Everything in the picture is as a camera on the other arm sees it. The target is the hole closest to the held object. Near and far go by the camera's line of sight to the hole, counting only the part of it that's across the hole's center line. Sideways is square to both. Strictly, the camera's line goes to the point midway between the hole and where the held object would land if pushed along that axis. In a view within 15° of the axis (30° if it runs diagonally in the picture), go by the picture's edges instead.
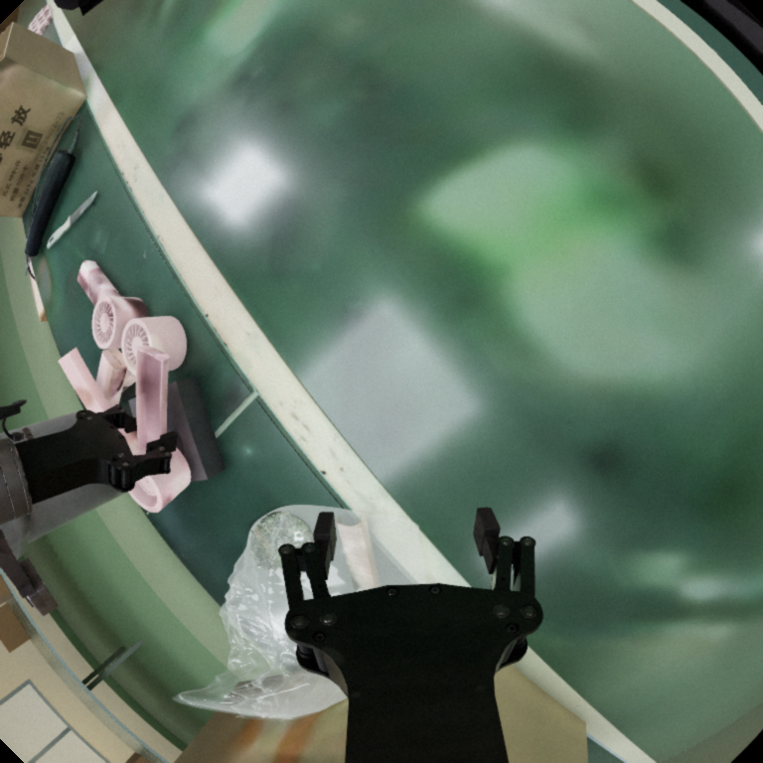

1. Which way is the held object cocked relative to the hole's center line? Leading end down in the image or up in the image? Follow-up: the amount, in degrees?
Up, 9.1 deg
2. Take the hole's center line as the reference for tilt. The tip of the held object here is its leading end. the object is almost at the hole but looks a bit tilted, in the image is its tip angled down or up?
its tip is angled up.
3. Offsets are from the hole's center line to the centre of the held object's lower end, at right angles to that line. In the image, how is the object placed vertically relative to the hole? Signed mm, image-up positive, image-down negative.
-21.5 mm
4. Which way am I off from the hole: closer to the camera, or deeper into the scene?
Closer to the camera.
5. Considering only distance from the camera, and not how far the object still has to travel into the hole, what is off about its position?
It is too close to the camera
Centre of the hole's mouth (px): [164, 444]
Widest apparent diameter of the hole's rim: 58 px
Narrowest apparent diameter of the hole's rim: 34 px
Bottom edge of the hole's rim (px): [176, 471]
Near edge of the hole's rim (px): [180, 436]
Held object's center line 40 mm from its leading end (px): [145, 483]
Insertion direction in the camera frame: [0.24, -0.16, 0.96]
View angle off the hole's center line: 52.2 deg
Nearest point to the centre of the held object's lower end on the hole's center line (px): [159, 446]
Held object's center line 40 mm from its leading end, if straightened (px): [143, 477]
